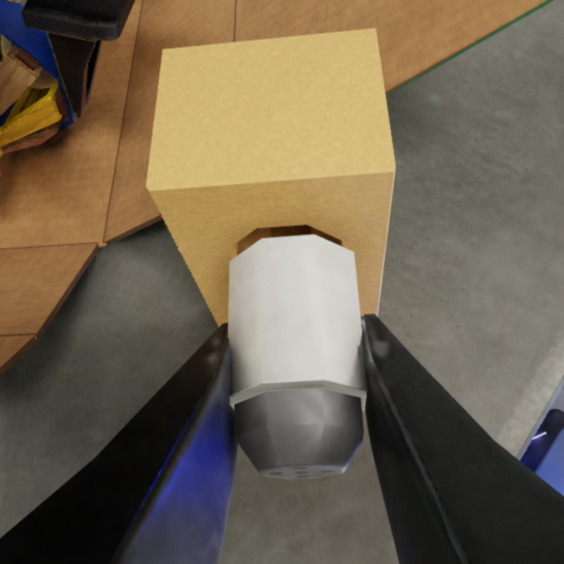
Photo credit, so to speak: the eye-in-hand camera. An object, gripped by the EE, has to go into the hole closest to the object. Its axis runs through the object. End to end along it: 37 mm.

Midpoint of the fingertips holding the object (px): (298,341)
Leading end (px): (293,266)
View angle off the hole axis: 60°
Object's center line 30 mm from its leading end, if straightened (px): (298,428)
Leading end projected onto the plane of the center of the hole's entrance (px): (292,233)
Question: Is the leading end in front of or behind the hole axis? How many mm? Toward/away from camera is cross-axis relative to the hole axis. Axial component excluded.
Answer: In front, 9 mm
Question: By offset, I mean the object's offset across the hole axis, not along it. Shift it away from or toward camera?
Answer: Away
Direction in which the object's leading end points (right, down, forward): [-0.03, -0.88, 0.47]
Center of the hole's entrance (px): (287,257)
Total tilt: 1°
